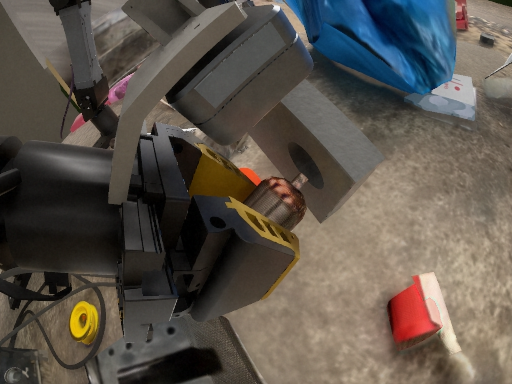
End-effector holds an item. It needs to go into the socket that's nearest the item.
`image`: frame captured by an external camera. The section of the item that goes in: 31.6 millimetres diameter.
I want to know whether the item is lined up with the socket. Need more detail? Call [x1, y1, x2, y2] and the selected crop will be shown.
[240, 120, 350, 230]
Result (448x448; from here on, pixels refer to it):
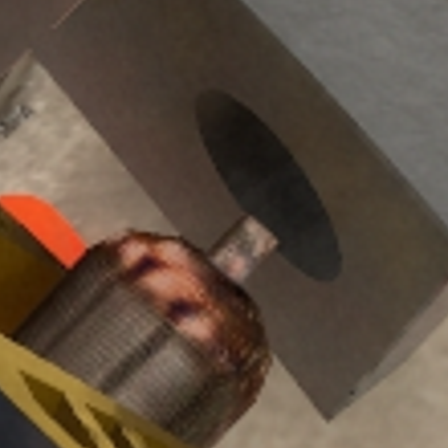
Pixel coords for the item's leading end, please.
[262, 226]
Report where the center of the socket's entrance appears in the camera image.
[265, 186]
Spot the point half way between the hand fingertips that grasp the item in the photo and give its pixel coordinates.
[150, 406]
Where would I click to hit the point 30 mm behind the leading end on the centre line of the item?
[127, 370]
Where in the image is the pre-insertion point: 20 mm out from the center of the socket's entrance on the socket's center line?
[154, 265]
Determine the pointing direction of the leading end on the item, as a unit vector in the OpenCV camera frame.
[0.66, -0.73, -0.19]
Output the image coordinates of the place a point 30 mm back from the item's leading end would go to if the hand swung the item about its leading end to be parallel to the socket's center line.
[98, 342]
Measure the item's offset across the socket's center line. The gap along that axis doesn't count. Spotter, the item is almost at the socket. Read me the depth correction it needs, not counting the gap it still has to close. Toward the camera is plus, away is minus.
+5 mm
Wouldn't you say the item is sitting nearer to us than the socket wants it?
No
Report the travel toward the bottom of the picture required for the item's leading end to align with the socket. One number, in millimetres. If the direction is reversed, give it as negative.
-4
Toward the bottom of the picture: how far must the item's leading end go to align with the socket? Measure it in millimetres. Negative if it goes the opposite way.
-4
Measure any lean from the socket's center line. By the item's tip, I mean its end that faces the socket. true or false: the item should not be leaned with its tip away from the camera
false
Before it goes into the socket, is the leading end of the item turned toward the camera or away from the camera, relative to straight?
toward
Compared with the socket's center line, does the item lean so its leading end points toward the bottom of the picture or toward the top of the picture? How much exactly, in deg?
Up, 12 degrees
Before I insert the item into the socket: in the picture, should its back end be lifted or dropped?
Lifted
